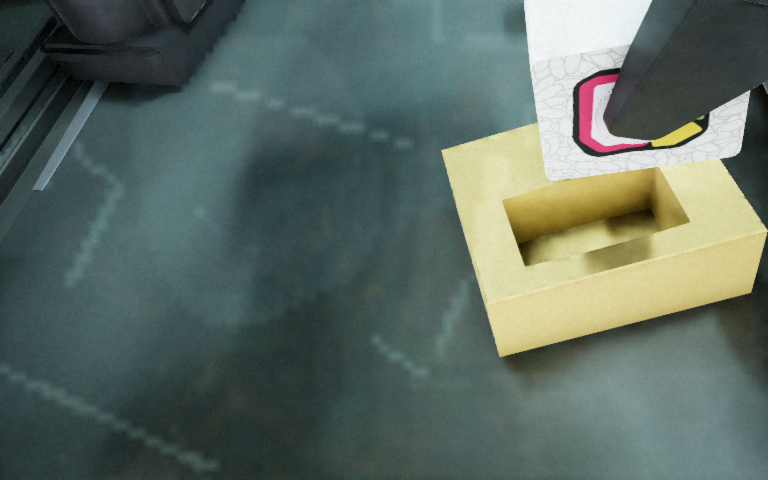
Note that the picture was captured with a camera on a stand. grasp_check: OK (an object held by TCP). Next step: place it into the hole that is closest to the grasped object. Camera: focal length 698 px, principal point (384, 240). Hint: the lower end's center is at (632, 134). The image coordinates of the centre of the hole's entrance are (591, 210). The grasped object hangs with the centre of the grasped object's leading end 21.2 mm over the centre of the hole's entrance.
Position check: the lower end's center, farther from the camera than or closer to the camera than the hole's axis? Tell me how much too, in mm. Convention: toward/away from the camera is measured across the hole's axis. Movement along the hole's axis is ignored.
Farther, 3 mm
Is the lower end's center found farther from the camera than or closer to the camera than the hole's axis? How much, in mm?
Farther, 3 mm
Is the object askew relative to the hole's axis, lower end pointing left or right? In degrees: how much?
Right, 1.3°
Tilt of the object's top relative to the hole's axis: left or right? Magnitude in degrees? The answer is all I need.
Left, 1.3°
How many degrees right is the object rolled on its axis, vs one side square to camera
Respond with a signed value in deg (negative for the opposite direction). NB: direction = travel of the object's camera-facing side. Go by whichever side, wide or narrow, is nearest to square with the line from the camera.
8.0
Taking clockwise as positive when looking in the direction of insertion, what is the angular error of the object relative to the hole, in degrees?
12.2°
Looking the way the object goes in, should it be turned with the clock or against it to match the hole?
Against it
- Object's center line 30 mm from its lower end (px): (632, 9)
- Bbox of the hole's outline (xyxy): [501, 156, 691, 268]
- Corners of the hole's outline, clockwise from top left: (501, 198), (652, 156), (691, 223), (525, 268)
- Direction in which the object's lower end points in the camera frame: [0.27, 0.60, 0.75]
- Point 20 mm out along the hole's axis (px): (588, 149)
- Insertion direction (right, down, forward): [0.25, 0.61, 0.75]
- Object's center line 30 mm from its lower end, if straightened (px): (636, 9)
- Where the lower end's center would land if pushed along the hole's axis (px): (630, 201)
